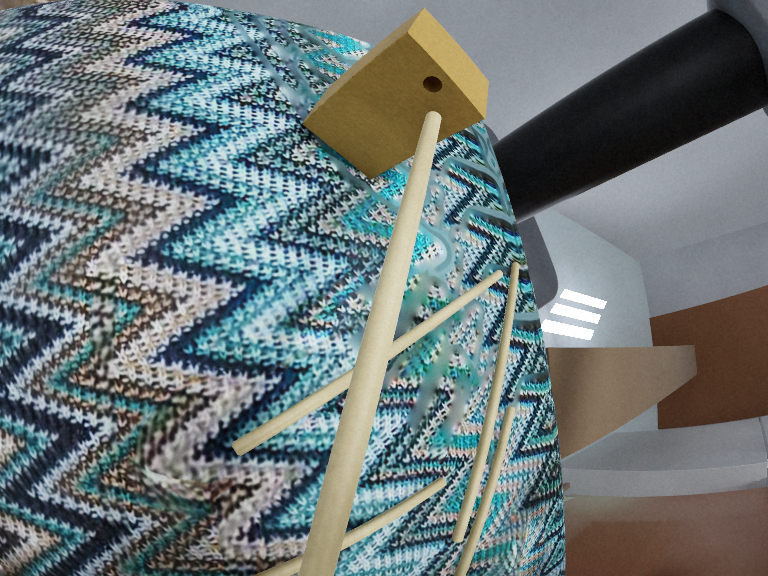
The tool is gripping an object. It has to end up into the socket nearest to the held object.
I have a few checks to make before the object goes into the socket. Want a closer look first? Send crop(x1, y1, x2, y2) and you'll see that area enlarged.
crop(360, 40, 500, 180)
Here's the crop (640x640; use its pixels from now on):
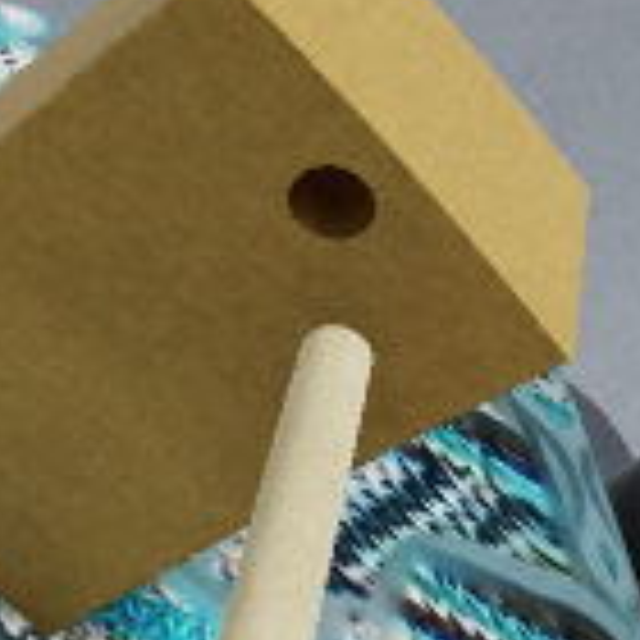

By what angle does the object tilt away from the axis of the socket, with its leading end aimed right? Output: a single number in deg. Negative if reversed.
-1

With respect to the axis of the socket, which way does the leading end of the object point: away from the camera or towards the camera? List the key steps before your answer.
If it were straight, the object would be seen about 35° from end-on
It's seen about 32° from end-on
Its back end leans 35 - 32 = 3° towards the camera, so its leading end points away from the camera
Answer: away
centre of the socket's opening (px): x=331, y=203
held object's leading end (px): x=337, y=350
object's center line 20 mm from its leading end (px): x=304, y=483
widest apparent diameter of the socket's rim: 90 px
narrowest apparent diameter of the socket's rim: 72 px
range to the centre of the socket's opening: 15.7 cm
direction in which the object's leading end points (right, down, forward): [0.23, -0.85, 0.47]
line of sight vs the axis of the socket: 30°
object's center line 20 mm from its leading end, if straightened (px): x=295, y=492
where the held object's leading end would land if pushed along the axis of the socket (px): x=377, y=216
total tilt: 3°
